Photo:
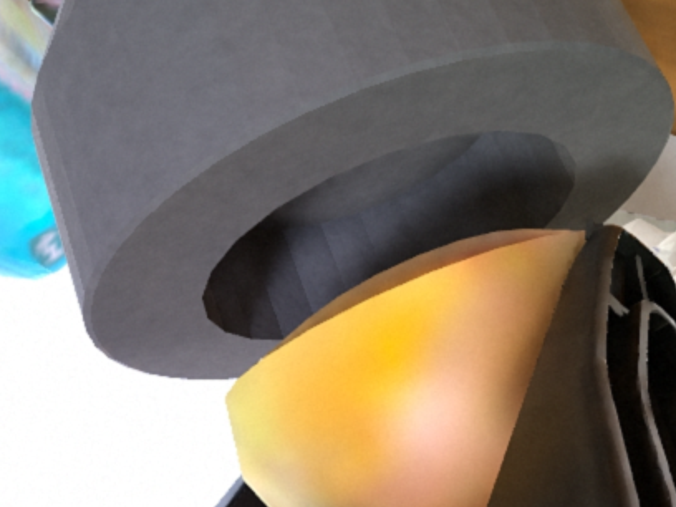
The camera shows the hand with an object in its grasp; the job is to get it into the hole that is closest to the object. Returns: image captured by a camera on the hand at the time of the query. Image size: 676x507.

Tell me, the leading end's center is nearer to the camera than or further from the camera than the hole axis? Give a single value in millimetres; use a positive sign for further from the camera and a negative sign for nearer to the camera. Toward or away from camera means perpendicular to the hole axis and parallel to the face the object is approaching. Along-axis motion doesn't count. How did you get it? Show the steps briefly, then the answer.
Leading end at (411, 307), hole at (396, 250)
Gap along the axis ≈ 13.8 mm
Pushed straight in, it lands at (380, 231)
Its miss has a component of 23.5 px nearer to the camera
Scale that way ≈ 2.37 px/mm
Offset = 23.5 / 2.37 = 9.9 mm
Answer: -9.9
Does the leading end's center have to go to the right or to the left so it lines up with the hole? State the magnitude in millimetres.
right, 1.2 mm
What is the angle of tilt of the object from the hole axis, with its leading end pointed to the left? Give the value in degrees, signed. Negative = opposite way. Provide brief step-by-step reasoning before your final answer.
Leading end at (411, 307)
20 mm back along its center line: (466, 425)
If it were straight, that would be at (461, 426)
The difference has a component of 5.0 px to the right
At about 6.77 px/mm, that's 5.0 / 6.77 = 0.7 mm
Its tail end leans asin(0.7 / 20) = 2° that way, so its leading end points to the left
Answer: 2
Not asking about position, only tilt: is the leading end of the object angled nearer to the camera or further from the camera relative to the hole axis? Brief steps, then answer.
Leading end at (411, 307)
20 mm back along its center line: (466, 425)
If it were straight, that would be at (461, 426)
The difference has a component of 1.5 px further from the camera
At about 1.21 px/mm, that's 1.5 / 1.21 = 1.2 mm
Its tail end leans asin(1.2 / 20) = 3° that way, so its leading end points nearer to the camera
Answer: nearer
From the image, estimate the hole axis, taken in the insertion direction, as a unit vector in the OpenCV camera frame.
[-0.37, -0.87, 0.32]
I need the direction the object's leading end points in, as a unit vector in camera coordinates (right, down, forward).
[-0.41, -0.87, 0.26]
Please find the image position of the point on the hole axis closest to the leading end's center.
(426, 322)
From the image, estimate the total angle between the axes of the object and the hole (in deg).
4°
